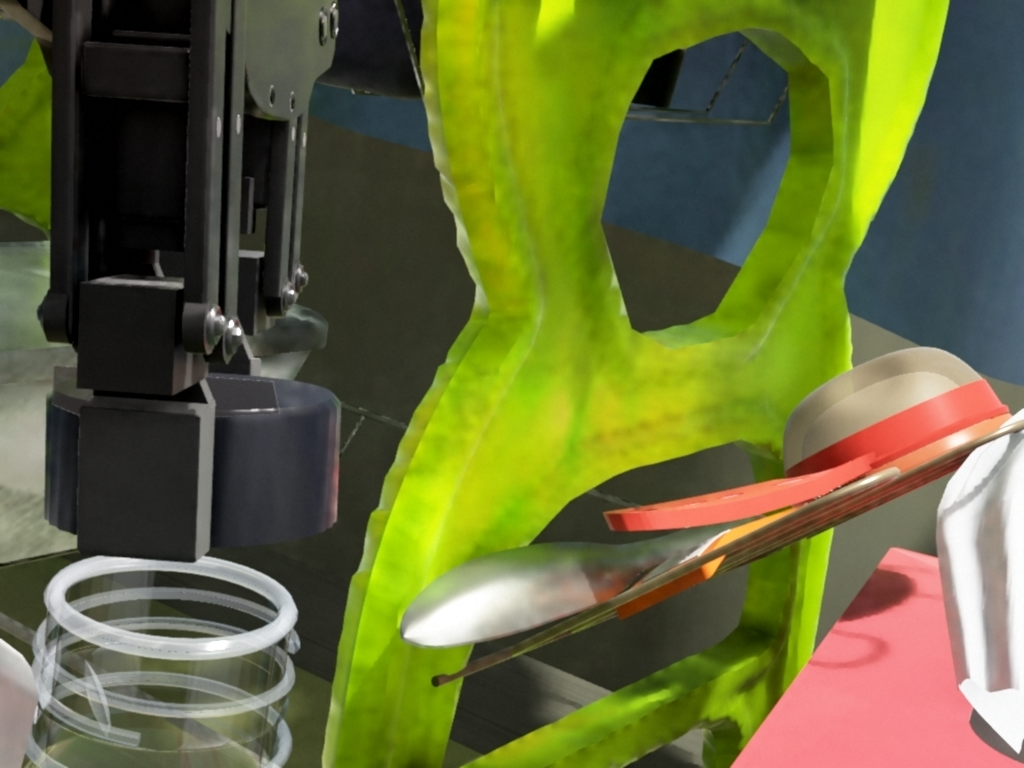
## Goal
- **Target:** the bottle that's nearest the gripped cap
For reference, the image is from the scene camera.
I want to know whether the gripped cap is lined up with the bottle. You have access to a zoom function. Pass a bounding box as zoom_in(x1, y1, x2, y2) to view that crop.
zoom_in(0, 270, 430, 700)
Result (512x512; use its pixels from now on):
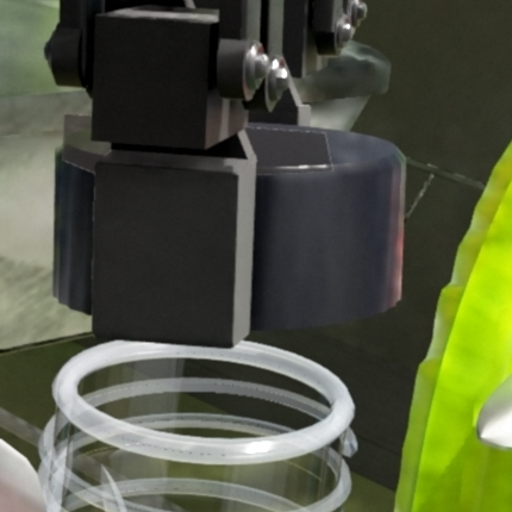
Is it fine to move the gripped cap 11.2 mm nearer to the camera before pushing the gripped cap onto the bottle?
Not yet. Tilt the gripped cap's tail end 5° to the right and 6° nearer to the camera, pivoting on its lower end. Then make that move, and push it straight on.
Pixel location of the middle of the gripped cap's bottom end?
[229, 291]
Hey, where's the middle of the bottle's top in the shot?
[207, 384]
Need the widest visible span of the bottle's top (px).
301 px
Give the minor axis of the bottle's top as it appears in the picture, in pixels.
107 px
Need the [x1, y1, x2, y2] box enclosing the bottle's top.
[53, 333, 353, 443]
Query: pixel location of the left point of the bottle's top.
[54, 370]
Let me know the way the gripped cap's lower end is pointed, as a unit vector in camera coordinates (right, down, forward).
[-0.05, 0.99, 0.13]
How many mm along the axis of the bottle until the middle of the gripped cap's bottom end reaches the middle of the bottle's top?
7.5 mm
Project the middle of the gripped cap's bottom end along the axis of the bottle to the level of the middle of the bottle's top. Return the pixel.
[222, 351]
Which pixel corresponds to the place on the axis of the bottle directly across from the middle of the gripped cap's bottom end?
[214, 321]
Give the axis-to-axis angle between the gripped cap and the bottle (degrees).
8°
